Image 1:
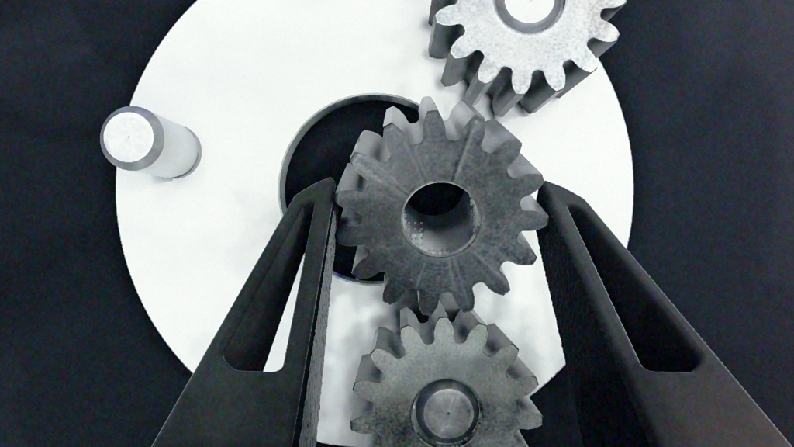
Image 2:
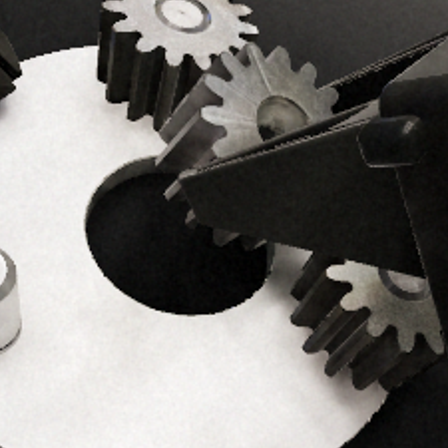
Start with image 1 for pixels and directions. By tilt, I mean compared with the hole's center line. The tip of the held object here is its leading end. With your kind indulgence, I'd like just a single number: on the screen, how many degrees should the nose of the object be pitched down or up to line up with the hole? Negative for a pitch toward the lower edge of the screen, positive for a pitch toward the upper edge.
-18°
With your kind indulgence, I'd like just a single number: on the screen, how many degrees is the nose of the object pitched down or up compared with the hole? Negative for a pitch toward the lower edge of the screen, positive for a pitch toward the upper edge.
+18°
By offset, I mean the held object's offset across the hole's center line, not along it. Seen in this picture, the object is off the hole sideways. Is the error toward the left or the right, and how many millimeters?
Toward the right, 15 mm
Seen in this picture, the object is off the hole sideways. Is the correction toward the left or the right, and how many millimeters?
Toward the left, 15 mm
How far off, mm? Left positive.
-15 mm
